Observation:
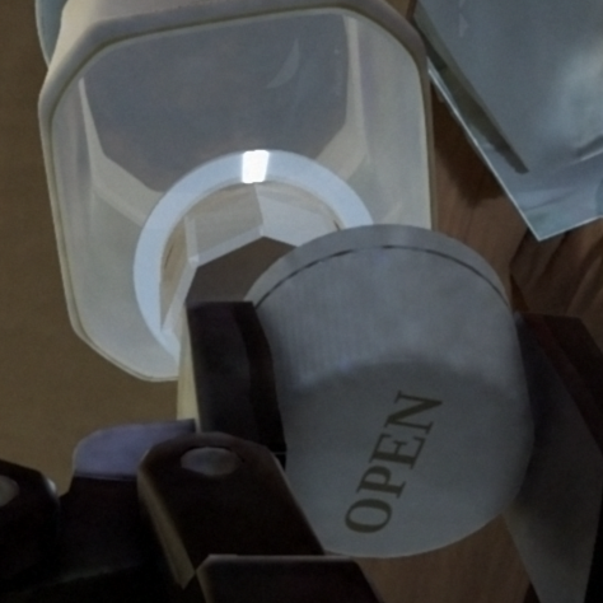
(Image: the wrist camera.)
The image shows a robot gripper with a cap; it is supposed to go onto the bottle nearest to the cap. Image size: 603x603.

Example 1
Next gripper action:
Tilt the cap's back end 5 degrees to the right and 16 degrees nearer to the camera, pivoting on its leading end. Move the cap 11 mm to the left. Then slide it straight on.
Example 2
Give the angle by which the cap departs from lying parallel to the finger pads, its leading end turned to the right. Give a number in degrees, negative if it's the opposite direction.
0
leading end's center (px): (370, 335)
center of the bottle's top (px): (268, 325)
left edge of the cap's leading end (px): (236, 364)
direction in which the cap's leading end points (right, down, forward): [0.05, -0.65, 0.76]
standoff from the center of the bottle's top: 11 mm
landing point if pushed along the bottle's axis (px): (357, 301)
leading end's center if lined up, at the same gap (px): (275, 360)
